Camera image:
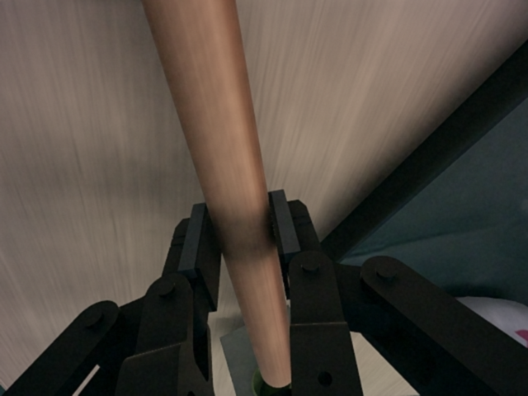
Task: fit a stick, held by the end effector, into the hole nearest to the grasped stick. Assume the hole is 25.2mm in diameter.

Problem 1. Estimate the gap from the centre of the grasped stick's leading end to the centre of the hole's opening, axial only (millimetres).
17.9 mm
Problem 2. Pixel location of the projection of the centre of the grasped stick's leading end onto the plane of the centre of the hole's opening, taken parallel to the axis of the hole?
(282, 378)
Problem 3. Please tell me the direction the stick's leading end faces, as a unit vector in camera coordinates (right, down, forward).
[0.14, 0.81, 0.57]
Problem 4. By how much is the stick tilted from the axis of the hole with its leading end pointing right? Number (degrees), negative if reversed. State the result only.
-2
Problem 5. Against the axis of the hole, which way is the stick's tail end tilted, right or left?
Right
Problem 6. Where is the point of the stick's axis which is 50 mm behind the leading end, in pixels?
(267, 323)
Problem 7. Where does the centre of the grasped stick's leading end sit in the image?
(278, 368)
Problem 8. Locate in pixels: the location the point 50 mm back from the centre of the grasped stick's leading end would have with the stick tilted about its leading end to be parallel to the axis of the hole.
(266, 330)
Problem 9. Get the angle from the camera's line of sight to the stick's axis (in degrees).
25°
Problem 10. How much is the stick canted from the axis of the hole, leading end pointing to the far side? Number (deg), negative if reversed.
-3
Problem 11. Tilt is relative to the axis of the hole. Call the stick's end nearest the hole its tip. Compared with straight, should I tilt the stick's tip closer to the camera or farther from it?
Farther from the camera.
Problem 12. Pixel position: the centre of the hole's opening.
(271, 381)
